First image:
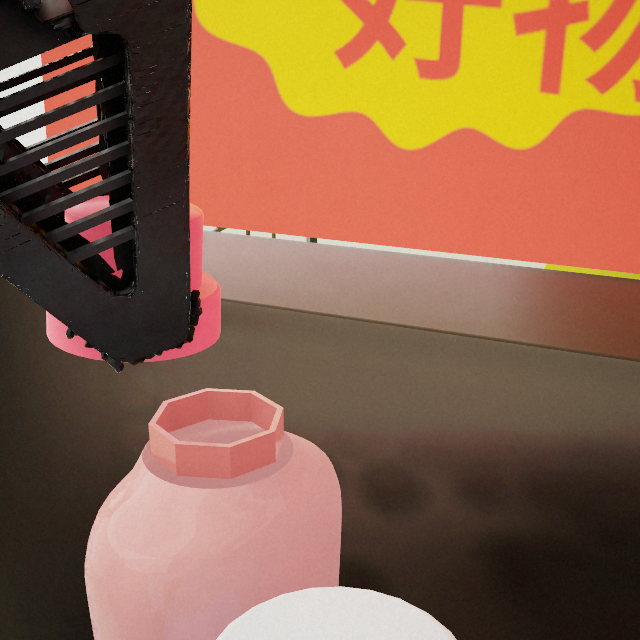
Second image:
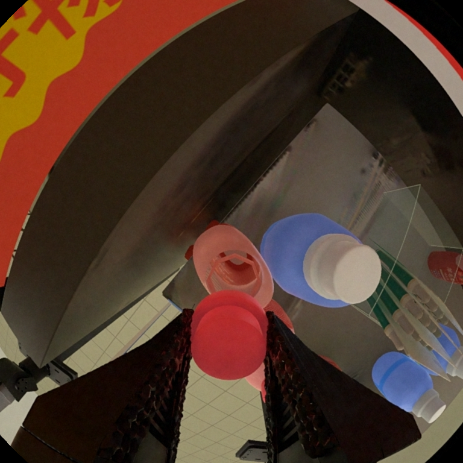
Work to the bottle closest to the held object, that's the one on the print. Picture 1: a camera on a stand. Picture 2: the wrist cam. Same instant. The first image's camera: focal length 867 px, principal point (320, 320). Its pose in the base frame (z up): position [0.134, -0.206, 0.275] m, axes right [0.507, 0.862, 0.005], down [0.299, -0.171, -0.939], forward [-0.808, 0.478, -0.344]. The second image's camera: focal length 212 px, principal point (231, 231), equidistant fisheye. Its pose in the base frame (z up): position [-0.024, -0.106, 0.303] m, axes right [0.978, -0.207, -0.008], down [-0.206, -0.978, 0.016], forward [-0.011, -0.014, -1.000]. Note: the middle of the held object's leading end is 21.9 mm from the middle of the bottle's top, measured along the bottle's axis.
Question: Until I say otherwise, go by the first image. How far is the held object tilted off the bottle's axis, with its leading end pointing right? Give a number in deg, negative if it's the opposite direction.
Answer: -4
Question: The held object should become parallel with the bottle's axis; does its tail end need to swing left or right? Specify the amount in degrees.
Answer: Left, 4 degrees
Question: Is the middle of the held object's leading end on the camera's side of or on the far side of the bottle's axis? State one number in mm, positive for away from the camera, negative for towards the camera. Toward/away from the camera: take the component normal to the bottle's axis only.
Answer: -0.4
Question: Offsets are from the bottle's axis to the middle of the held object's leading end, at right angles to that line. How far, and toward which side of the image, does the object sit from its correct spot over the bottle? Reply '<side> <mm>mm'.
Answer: left 16.8mm
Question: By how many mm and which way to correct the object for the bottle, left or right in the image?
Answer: 16.8 mm right
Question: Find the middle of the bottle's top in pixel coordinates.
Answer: (217, 415)
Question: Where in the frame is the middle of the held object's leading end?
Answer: (135, 330)
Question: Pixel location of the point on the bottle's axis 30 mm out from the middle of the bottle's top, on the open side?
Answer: (212, 289)
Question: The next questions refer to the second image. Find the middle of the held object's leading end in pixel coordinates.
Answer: (229, 325)
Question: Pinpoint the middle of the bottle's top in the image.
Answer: (233, 281)
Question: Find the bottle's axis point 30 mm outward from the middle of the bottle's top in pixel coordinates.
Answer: (234, 299)
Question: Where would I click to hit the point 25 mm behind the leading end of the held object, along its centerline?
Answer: (228, 350)
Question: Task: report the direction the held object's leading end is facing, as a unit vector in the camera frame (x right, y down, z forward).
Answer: [0.00, 0.05, 1.00]
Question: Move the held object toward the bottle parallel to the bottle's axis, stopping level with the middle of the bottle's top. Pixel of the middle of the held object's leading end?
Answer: (230, 309)
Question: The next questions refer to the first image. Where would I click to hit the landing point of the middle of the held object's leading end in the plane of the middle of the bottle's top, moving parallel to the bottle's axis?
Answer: (142, 421)
